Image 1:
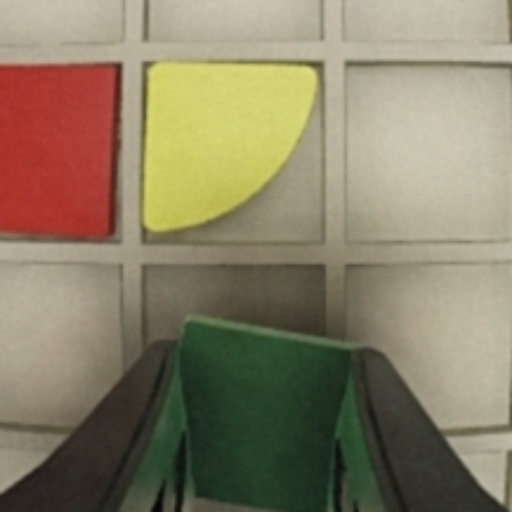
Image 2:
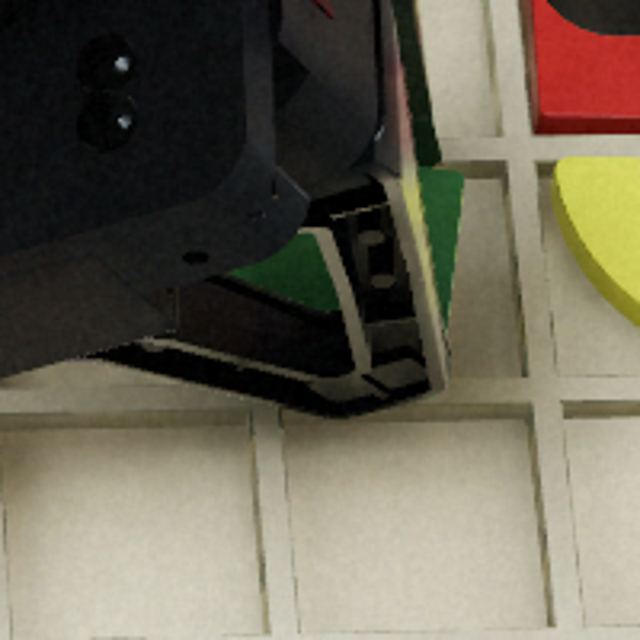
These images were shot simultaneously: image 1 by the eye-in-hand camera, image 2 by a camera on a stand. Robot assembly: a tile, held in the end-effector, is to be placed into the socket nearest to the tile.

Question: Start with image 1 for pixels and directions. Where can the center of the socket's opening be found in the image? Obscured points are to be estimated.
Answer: [233, 355]
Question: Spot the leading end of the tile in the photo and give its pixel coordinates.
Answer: [262, 414]
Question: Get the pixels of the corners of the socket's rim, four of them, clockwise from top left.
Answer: [141, 264], [324, 265], [323, 440], [146, 438]
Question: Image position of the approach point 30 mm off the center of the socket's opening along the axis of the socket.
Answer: [216, 413]
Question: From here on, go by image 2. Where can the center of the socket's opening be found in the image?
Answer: [392, 270]
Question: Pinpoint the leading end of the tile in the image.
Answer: [331, 281]
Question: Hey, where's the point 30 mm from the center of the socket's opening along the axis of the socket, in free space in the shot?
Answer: [423, 122]
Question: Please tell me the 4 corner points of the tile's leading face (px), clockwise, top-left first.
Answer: [225, 164], [462, 194], [438, 401], [198, 370]
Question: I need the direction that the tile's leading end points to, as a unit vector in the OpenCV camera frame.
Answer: [-0.04, 0.48, 0.87]
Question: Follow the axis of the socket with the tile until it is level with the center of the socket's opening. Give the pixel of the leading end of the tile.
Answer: [326, 307]
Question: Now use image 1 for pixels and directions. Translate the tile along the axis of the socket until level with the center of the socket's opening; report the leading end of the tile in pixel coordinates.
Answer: [262, 404]
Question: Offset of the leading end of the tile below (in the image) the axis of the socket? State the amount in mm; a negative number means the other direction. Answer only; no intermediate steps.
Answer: +7.4
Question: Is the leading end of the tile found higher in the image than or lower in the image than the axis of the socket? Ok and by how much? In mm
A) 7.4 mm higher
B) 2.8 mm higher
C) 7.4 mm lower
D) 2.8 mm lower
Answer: C
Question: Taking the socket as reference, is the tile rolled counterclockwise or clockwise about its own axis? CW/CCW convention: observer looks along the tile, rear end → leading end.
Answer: clockwise
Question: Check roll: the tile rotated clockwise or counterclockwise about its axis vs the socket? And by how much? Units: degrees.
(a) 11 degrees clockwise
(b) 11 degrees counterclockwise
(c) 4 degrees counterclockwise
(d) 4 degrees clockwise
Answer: a
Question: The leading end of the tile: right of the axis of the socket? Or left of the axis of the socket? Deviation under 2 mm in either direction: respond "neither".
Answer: right
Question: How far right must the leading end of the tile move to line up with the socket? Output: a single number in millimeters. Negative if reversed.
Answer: -4.3
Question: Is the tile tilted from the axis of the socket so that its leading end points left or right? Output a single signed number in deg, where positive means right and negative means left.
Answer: 0
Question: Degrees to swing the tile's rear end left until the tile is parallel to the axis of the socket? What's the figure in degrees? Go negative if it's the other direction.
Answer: 0
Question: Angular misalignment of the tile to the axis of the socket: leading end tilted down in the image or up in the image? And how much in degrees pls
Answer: 2 degrees up
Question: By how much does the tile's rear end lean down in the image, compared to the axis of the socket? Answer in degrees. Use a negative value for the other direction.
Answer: +2
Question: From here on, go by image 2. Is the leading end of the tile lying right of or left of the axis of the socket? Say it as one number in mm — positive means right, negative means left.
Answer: -6.1
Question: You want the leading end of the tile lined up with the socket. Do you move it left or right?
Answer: right
